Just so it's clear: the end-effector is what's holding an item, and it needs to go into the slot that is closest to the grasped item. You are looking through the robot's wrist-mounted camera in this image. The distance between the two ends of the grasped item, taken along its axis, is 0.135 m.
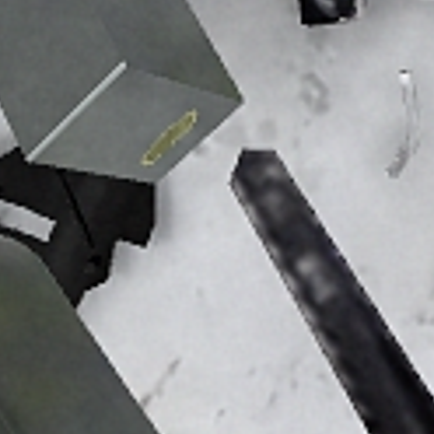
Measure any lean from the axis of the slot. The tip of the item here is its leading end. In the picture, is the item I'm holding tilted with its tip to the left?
Yes
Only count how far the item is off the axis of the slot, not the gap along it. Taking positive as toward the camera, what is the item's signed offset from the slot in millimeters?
+2.2 mm
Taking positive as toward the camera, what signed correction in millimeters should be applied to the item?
-2.2 mm
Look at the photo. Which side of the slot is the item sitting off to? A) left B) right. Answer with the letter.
B
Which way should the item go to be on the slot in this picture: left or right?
left
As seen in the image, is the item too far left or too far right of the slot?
Too far right
